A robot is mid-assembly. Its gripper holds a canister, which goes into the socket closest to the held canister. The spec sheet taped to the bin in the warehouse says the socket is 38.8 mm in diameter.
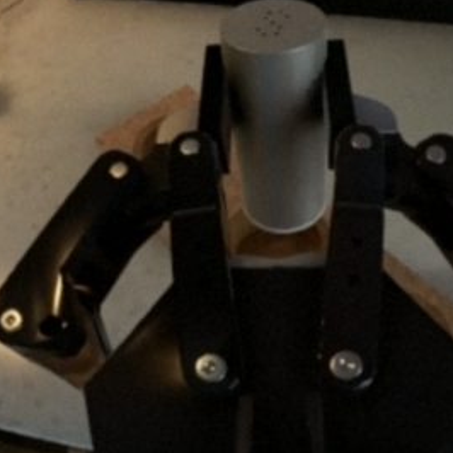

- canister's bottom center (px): (284, 200)
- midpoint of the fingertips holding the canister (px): (275, 59)
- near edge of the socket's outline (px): (270, 281)
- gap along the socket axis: 32.2 mm
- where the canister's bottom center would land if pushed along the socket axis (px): (277, 237)
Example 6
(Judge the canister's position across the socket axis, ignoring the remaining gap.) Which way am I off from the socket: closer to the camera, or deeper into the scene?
Deeper into the scene.
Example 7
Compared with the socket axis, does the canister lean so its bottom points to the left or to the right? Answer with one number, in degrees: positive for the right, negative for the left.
9.3
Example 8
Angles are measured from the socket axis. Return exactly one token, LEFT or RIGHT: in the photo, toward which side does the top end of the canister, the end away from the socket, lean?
LEFT
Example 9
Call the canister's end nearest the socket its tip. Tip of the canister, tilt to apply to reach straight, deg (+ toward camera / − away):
-6.5°
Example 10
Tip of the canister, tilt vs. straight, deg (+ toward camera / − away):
6.5°
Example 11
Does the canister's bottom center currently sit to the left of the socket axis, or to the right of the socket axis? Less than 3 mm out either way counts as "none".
none
